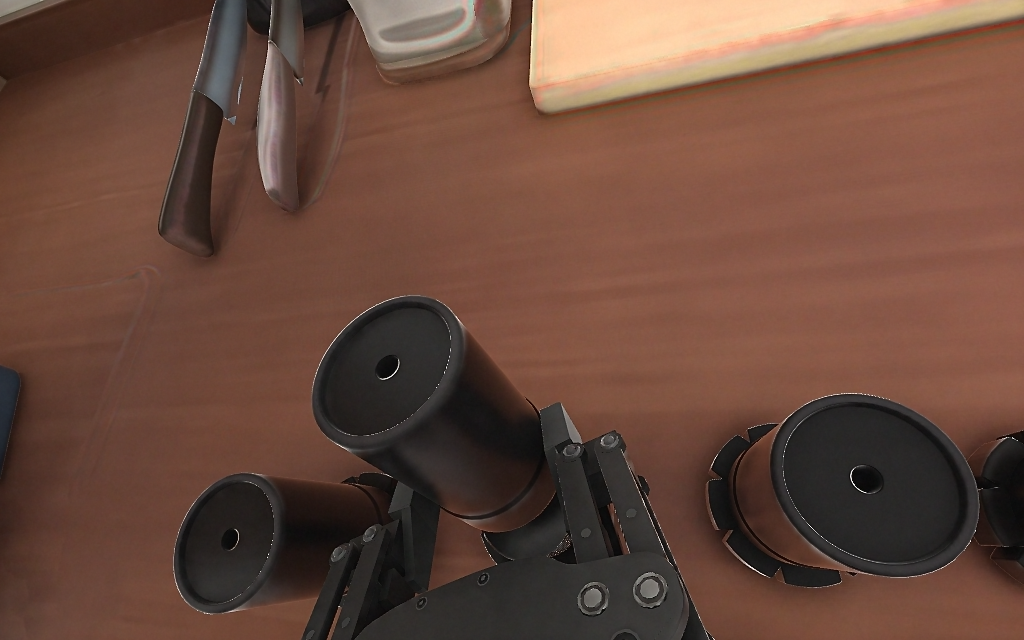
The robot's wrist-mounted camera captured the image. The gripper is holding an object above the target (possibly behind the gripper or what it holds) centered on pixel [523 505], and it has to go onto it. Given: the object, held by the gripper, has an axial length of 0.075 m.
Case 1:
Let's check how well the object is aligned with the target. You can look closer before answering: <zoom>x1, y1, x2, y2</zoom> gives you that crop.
<zoom>290, 290, 640, 640</zoom>
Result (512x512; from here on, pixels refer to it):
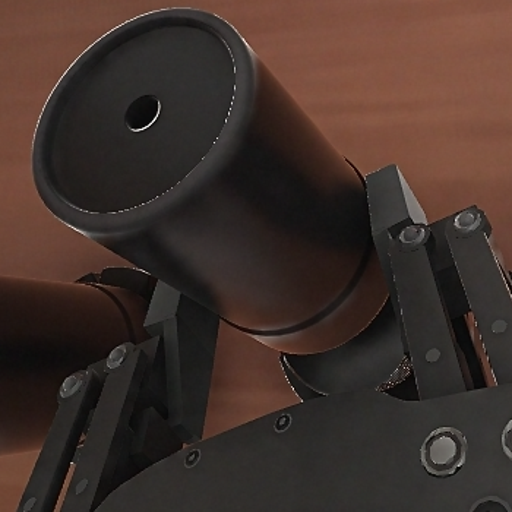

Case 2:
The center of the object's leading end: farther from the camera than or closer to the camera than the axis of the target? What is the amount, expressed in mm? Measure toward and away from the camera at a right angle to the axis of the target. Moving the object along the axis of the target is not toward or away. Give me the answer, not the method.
farther, 8 mm

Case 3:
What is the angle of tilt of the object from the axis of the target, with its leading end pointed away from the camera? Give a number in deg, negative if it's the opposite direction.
-8
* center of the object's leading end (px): [311, 258]
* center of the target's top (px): [341, 315]
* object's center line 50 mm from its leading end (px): [211, 171]
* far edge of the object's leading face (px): [237, 238]
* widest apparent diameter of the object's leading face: 188 px
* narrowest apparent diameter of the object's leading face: 161 px
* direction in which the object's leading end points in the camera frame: [0.36, 0.55, 0.75]
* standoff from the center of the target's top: 11 mm
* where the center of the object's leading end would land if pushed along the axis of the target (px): [324, 263]
